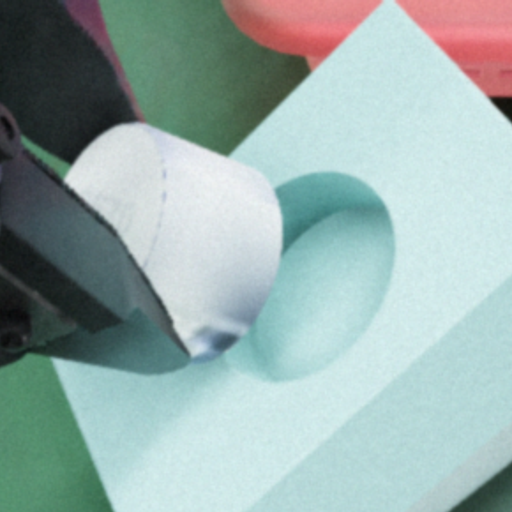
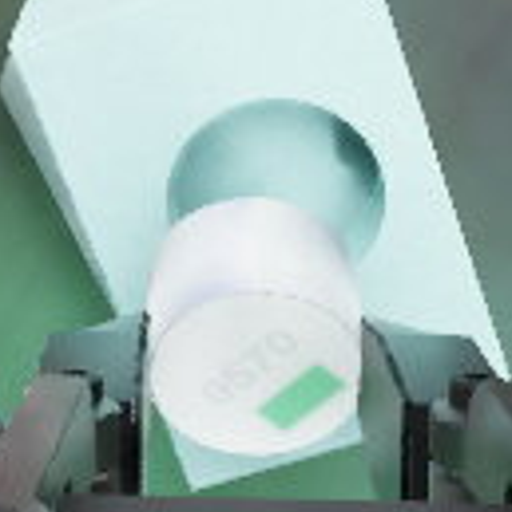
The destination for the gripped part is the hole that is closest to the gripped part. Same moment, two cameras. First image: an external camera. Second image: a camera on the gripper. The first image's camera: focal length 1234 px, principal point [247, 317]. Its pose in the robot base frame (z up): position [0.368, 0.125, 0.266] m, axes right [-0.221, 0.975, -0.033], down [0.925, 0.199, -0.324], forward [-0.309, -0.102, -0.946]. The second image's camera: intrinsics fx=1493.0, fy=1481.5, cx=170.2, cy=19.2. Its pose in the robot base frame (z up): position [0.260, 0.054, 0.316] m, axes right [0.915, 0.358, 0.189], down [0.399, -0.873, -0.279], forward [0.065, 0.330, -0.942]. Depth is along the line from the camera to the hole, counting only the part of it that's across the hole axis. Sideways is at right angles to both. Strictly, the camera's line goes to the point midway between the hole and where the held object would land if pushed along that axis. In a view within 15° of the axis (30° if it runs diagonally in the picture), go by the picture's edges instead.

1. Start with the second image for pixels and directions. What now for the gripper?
Swing the gripped part's rear end 12° to the near side, pivoting on its leading end. Move the gripped part 5 mm right and 10 mm to the near side. Then push it straight in.
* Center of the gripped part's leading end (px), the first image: [212, 265]
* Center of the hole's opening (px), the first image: [297, 274]
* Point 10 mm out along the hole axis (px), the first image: [257, 248]
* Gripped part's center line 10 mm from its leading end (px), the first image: [161, 246]
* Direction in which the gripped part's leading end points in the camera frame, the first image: [0.75, 0.26, 0.61]
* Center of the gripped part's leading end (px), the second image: [250, 280]
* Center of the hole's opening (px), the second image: [275, 201]
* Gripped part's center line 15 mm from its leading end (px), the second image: [253, 345]
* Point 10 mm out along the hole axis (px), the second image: [278, 228]
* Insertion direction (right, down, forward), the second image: [0.03, -0.30, 0.96]
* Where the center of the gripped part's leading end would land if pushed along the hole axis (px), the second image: [249, 260]
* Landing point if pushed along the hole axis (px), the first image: [239, 281]
